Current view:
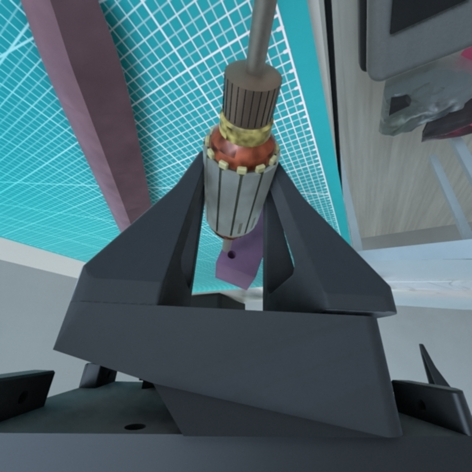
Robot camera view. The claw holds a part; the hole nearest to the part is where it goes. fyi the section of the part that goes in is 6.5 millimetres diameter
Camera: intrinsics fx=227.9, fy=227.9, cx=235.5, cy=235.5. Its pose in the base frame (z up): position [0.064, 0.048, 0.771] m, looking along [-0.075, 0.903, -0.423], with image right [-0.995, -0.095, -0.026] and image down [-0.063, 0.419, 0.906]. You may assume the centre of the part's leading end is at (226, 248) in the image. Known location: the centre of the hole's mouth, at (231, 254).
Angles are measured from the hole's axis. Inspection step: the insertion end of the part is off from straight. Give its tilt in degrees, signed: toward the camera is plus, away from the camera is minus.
4°
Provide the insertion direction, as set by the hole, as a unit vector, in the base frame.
[0.00, 1.00, 0.00]
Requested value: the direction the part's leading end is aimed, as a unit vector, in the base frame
[0.01, 1.00, 0.06]
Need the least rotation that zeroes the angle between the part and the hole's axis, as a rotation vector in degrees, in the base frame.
[-4, 0, 1]
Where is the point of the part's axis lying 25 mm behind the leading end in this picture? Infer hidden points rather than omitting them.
(228, 233)
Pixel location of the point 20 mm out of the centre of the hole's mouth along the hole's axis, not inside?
(233, 245)
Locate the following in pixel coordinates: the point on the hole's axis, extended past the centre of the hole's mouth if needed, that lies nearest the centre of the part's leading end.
(233, 249)
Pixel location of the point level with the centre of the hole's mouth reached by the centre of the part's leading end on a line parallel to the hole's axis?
(225, 254)
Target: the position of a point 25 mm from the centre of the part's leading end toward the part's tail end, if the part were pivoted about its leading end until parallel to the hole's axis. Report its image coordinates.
(228, 235)
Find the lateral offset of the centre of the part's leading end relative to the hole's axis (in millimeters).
5.3
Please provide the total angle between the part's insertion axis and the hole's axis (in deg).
4
